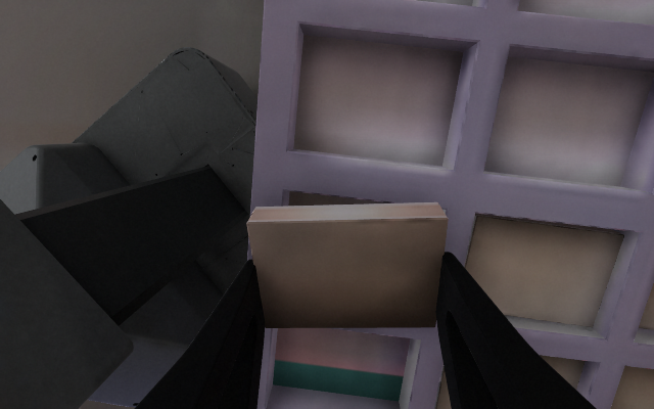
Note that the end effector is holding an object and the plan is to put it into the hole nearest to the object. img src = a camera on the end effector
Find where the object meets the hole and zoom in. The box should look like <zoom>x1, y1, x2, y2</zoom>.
<zoom>170, 30, 510, 370</zoom>
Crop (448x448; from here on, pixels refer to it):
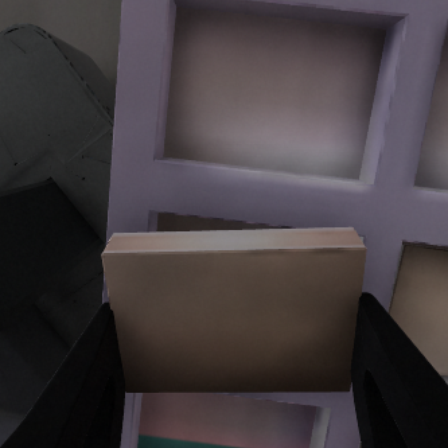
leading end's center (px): (233, 301)
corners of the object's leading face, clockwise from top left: (112, 232), (354, 226), (340, 362), (132, 364)
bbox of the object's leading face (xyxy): [112, 226, 354, 364]
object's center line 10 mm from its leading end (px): (233, 328)
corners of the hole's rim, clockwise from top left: (150, 210), (365, 236), (338, 378), (137, 353)
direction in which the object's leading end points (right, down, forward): [0.04, -0.43, 0.90]
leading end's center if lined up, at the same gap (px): (249, 321)
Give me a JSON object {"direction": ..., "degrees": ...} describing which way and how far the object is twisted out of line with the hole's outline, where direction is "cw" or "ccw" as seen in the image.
{"direction": "ccw", "degrees": 9}
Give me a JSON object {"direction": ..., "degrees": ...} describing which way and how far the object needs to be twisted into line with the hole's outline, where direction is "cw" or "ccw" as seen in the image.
{"direction": "cw", "degrees": 9}
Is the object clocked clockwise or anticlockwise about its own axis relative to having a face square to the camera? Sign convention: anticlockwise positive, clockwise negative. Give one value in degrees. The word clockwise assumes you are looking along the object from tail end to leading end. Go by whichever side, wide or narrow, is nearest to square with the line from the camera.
1
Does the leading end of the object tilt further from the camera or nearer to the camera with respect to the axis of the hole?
nearer
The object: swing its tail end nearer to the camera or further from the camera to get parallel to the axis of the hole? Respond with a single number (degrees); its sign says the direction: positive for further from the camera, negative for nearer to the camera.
-13
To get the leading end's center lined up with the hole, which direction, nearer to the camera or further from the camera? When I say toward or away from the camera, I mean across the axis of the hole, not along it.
further
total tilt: 13°
